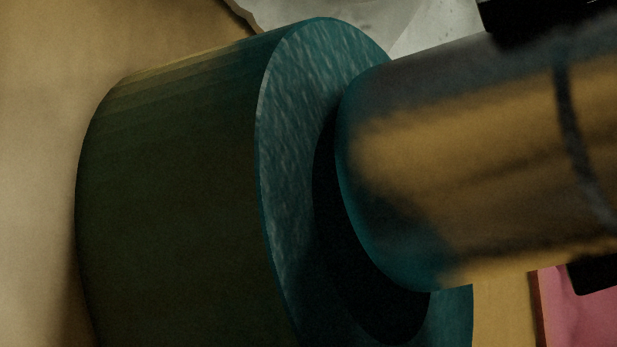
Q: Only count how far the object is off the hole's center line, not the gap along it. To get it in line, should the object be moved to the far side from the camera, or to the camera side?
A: To the camera side, 6 mm.
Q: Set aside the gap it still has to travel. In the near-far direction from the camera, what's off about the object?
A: It's too far from the camera.
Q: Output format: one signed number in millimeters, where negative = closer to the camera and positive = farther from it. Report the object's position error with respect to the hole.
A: 6
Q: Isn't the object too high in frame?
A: Yes
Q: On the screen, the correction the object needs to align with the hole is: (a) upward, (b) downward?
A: (b) downward
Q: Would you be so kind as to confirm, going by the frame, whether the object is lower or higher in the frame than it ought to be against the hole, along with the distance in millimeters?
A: Higher, 9 mm
